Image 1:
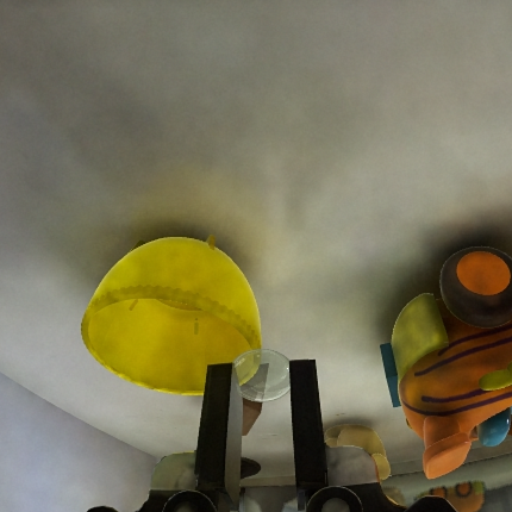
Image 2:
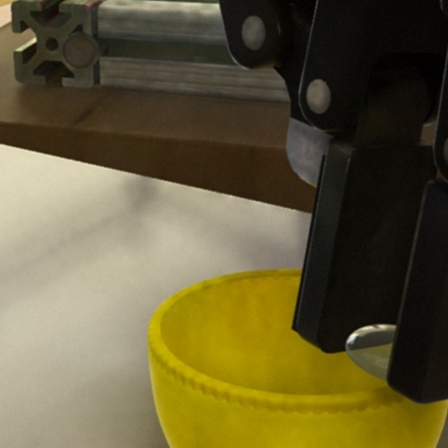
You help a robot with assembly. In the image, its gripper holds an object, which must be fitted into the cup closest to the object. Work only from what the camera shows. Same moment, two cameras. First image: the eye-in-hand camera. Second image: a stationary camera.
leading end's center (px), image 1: (262, 370)
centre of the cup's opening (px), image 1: (168, 355)
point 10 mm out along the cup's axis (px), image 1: (162, 383)
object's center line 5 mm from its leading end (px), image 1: (261, 382)
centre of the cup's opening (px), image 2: (298, 327)
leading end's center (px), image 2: (398, 372)
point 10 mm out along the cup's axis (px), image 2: (299, 280)
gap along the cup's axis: 3.7 mm
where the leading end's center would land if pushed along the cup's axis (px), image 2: (398, 391)
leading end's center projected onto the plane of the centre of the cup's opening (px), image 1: (262, 359)

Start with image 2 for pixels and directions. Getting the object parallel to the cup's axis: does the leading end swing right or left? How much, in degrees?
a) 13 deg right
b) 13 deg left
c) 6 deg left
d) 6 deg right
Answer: a

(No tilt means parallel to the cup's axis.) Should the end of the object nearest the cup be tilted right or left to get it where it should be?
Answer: right

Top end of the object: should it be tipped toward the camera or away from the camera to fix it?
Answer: toward

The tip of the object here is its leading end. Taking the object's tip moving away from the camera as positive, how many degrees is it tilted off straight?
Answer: -9°

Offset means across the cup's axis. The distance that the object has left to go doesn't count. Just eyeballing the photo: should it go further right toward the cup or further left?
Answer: It should go further left.

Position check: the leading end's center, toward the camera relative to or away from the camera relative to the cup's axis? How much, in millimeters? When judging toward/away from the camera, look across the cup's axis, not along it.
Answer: toward, 23.2 mm

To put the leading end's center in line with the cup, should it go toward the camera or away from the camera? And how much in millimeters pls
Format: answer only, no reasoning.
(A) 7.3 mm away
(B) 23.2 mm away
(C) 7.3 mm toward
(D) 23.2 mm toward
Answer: B
